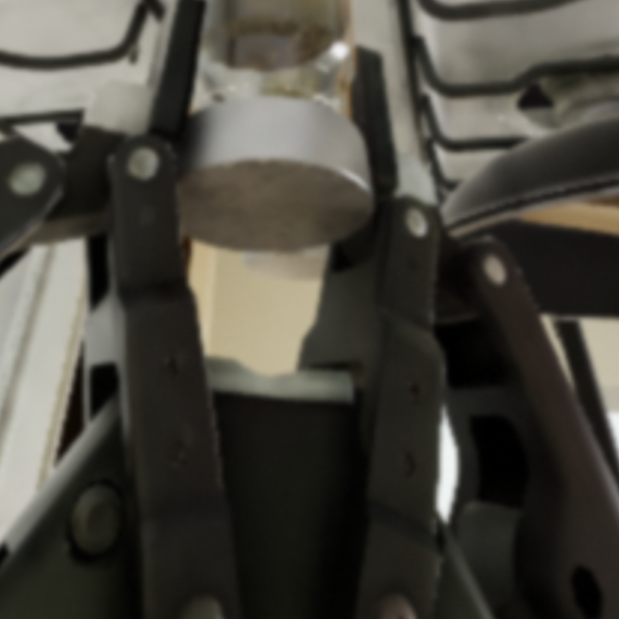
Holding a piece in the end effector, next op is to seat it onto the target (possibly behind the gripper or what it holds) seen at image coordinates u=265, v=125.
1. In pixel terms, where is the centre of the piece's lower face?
(264, 152)

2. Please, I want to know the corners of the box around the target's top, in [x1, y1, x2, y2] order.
[183, 82, 351, 159]

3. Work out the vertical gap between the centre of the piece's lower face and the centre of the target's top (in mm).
5.6

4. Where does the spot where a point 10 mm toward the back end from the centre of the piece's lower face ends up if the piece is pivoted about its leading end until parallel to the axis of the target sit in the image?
(263, 197)

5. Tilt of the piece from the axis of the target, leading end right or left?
Left

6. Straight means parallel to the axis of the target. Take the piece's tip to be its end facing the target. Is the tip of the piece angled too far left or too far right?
Too far left

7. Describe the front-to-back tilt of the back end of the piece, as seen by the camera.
Leaning toward the camera

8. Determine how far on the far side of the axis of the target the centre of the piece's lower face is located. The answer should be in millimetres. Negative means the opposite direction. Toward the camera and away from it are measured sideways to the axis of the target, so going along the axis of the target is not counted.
+1.8

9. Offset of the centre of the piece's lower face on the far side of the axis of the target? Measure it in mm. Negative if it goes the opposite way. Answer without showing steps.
+1.8
